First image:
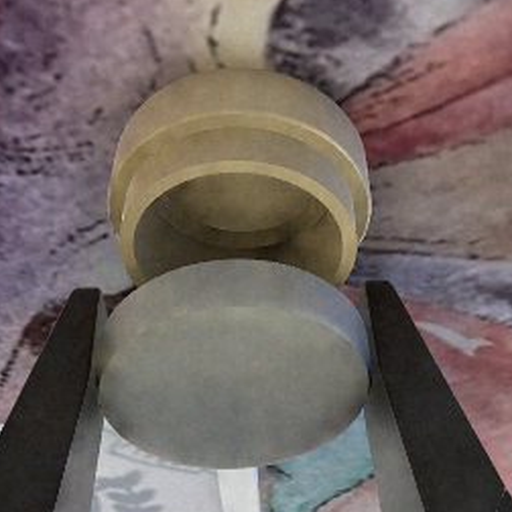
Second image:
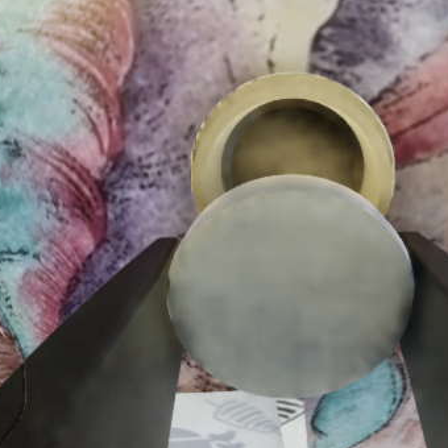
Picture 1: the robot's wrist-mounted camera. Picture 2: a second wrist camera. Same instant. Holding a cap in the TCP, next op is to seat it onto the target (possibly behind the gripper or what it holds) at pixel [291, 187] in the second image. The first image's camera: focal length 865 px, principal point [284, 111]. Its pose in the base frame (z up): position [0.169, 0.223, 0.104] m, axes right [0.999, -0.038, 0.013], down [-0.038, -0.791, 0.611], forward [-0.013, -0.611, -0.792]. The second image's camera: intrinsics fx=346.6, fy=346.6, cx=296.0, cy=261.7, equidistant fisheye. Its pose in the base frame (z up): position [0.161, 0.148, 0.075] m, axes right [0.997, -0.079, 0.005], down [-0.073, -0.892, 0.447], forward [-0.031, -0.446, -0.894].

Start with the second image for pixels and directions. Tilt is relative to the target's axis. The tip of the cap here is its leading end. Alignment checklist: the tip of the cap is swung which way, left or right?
left

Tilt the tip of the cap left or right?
Right

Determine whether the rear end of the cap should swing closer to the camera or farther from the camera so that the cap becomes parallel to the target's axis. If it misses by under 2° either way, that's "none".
none

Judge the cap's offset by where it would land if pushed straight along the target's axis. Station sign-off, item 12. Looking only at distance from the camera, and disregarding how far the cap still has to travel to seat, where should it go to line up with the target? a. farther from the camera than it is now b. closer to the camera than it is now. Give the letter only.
b
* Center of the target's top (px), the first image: [238, 250]
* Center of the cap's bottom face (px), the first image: [234, 348]
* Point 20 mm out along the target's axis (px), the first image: [233, 370]
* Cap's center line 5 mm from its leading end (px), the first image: [235, 377]
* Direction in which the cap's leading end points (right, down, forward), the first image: [-0.06, -0.61, 0.79]
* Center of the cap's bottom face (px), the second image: [290, 288]
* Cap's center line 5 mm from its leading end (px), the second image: [291, 304]
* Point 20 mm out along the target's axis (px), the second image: [290, 232]
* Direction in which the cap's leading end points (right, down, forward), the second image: [-0.06, -0.44, 0.90]
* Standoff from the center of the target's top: 4.4 mm
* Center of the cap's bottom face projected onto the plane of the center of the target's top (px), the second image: [290, 275]
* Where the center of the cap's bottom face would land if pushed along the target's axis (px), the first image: [235, 324]

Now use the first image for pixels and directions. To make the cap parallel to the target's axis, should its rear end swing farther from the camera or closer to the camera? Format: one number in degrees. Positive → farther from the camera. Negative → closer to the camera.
1
